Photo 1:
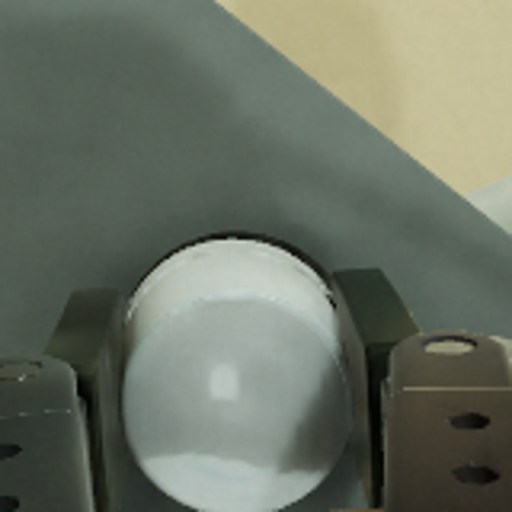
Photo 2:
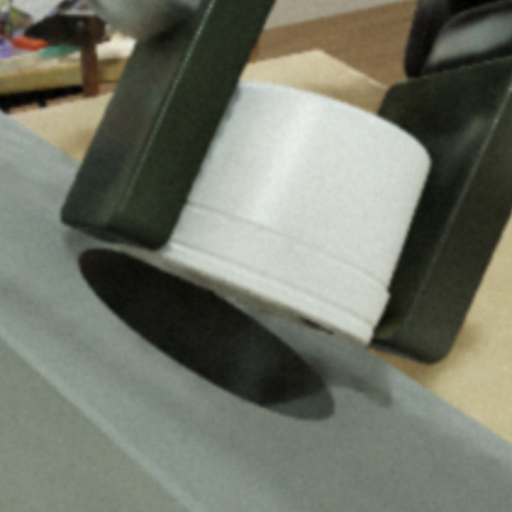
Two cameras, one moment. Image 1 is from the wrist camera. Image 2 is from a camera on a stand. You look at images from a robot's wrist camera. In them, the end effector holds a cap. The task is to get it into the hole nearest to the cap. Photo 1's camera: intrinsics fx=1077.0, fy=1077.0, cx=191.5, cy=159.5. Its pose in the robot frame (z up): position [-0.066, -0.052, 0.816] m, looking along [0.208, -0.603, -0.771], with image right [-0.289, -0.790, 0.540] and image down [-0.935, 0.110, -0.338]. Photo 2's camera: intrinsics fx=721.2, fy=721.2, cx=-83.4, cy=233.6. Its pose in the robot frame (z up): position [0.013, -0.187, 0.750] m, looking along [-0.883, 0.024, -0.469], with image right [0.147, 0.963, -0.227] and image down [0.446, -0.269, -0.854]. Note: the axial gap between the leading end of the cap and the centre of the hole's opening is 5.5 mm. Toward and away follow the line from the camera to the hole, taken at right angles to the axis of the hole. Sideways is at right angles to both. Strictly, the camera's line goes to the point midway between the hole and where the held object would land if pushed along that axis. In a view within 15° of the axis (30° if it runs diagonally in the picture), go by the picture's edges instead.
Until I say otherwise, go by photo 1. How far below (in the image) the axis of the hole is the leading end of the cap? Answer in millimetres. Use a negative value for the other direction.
0
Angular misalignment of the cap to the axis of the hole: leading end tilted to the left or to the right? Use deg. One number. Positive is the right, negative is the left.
-2
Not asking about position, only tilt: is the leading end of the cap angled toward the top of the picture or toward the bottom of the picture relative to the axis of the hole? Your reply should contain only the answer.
Up
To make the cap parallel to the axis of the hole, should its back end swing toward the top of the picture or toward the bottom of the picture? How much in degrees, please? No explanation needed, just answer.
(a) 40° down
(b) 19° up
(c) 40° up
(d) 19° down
b
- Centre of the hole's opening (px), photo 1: [236, 352]
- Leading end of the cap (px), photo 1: [232, 350]
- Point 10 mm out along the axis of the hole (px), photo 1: [235, 350]
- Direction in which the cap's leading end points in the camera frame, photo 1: [0.02, -0.12, 0.99]
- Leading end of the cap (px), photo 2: [228, 291]
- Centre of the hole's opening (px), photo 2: [201, 323]
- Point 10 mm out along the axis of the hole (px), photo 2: [244, 261]
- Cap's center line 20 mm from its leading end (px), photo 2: [291, 149]
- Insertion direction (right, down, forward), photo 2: [-0.41, 0.84, 0.36]
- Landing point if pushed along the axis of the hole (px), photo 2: [204, 325]
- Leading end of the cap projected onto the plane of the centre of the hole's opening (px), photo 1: [233, 351]
